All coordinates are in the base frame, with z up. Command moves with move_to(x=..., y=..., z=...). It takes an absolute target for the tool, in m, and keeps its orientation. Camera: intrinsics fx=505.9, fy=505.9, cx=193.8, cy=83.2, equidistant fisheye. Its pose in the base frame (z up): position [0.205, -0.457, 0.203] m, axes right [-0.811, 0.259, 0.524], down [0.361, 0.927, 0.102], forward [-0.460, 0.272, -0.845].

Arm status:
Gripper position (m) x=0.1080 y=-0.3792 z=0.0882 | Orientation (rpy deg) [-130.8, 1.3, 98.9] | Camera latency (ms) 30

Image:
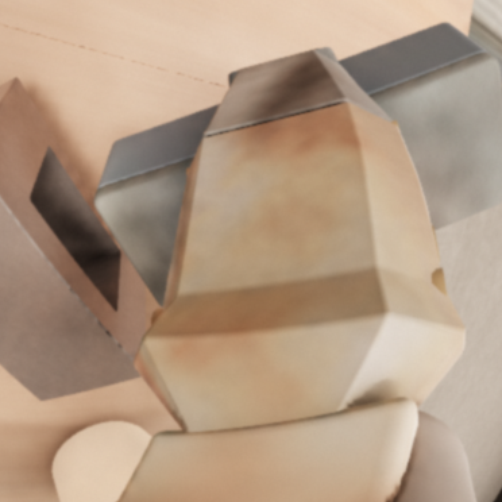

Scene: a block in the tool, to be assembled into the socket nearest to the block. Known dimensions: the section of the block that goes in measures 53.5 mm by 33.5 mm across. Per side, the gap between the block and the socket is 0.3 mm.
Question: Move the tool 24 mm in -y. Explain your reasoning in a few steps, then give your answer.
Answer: Now at x=0.1080 y=-0.3792 z=0.0882
Move by x=0.0000 y=-0.0240 z=0.0000
x: 0.1080 + 0.0000 = 0.1080
y: -0.3792 - 0.0240 = -0.4032
z: 0.0882 + 0.0000 = 0.0882
Answer: move_to(x=0.1080, y=-0.4032, z=0.0882)
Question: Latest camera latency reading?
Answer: 30 ms
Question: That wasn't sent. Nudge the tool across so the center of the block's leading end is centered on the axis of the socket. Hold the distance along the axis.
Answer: move_to(x=0.1086, y=-0.3860, z=0.0869)
